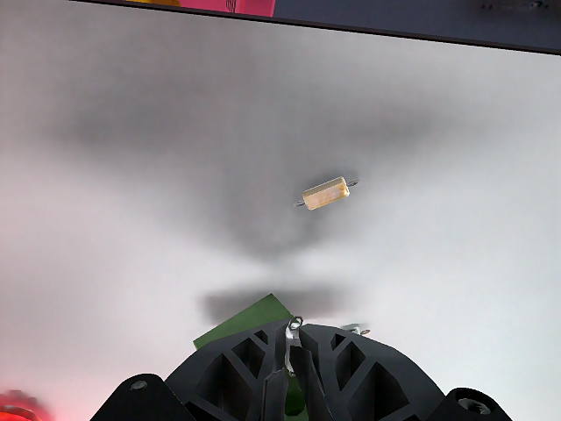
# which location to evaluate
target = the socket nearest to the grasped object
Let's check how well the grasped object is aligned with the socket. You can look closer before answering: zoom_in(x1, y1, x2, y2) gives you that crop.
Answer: zoom_in(230, 251, 400, 421)
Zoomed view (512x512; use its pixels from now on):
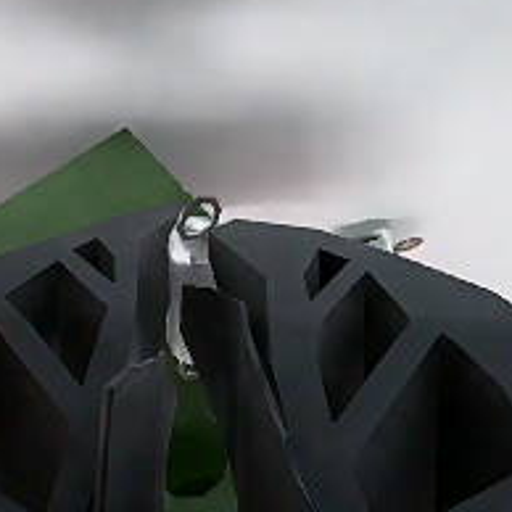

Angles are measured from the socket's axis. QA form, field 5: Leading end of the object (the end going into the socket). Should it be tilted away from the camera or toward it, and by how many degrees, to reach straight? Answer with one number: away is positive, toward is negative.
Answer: 11°

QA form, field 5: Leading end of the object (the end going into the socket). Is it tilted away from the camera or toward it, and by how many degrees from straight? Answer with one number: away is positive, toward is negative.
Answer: -11°

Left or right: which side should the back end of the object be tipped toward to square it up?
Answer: Left

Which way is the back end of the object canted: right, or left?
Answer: It's canted right.

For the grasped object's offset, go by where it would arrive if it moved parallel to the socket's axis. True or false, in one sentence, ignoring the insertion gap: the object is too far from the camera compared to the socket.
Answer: True, it is too far from the camera.

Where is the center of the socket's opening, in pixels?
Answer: (187, 453)

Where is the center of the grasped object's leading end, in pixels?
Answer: (199, 377)

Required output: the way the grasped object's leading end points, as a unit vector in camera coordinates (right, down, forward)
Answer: [0.02, 0.93, 0.36]

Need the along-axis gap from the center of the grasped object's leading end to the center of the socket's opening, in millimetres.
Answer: 2.3 mm

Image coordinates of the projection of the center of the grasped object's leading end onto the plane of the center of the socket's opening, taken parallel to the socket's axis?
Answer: (201, 388)

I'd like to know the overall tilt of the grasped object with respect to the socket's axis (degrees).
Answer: 14 degrees
